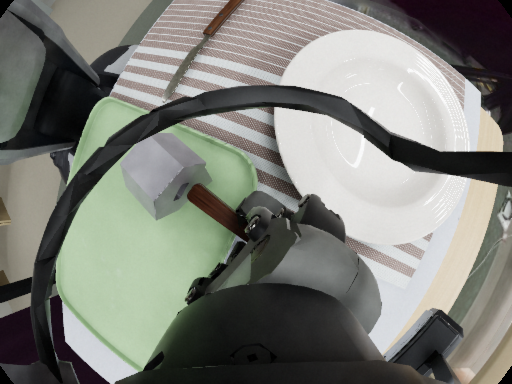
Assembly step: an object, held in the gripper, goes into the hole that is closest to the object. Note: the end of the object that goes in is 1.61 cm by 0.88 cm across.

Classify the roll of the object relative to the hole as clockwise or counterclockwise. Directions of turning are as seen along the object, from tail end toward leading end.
clockwise

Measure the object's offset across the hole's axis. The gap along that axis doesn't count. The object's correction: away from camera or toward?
Toward the camera.

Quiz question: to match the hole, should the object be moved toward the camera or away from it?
Toward it

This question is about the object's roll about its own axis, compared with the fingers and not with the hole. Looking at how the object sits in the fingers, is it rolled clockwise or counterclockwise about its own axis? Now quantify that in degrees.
counterclockwise, 7.5°

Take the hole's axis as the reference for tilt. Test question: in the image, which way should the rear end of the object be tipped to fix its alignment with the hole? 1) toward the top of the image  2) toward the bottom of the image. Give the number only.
2

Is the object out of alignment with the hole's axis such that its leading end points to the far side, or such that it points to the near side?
near side

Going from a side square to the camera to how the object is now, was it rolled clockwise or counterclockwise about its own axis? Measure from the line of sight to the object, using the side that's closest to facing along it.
counterclockwise
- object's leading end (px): (191, 189)
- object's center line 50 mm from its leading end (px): (240, 226)
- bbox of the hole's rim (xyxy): [173, 182, 188, 200]
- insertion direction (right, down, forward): [-0.76, -0.64, 0.11]
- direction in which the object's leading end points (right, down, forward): [-0.79, -0.61, -0.12]
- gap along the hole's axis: 3.4 mm
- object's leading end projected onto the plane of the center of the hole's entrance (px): (188, 186)
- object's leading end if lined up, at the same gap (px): (183, 194)
